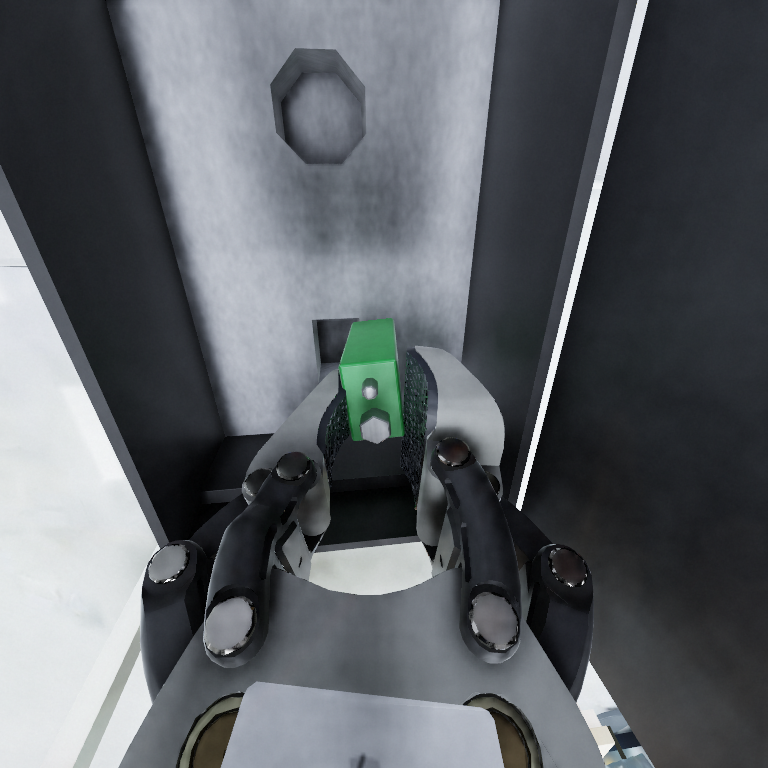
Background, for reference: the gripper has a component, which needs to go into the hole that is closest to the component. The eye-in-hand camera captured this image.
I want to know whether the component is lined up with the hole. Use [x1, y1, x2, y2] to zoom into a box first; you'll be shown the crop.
[270, 260, 480, 470]
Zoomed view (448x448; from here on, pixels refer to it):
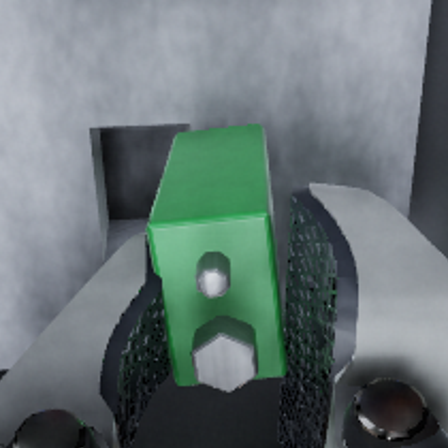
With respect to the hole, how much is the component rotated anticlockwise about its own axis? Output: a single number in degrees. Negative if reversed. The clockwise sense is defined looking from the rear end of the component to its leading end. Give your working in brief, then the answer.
Across its leading end, its midline runs from (184, 198) to (271, 189)
Matched to the hole, that would run from (183, 194) to (271, 193)
So it's rolled about 6° anticlockwise
=> +6
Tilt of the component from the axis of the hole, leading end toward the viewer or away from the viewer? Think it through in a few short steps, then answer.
If it were straight, the component would be seen about 23° from end-on
It's seen about 21° from end-on
Its rear end leans 23 - 21 = 2° toward the viewer, so its leading end points away from the viewer
=> away
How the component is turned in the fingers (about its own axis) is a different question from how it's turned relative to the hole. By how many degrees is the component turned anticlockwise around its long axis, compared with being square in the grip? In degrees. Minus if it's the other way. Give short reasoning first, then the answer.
Across its leading end, its midline runs from (184, 198) to (271, 189)
Square in the fingers, that would run from (183, 193) to (271, 193)
So it's rolled about 7° anticlockwise
=> +7
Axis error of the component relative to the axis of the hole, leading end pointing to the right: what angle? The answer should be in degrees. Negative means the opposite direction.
+7
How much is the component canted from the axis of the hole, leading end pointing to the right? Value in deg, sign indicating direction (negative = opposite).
+7
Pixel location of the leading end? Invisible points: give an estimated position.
(227, 193)
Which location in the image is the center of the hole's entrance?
(145, 196)
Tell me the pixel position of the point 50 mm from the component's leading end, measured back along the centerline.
(220, 306)
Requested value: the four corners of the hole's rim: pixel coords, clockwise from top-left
(88, 127), (190, 122), (196, 259), (103, 264)
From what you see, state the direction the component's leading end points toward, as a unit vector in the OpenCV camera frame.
[0.00, -0.44, 0.90]
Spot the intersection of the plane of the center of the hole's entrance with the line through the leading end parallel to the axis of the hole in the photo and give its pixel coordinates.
(226, 188)
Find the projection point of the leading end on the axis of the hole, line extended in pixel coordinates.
(145, 201)
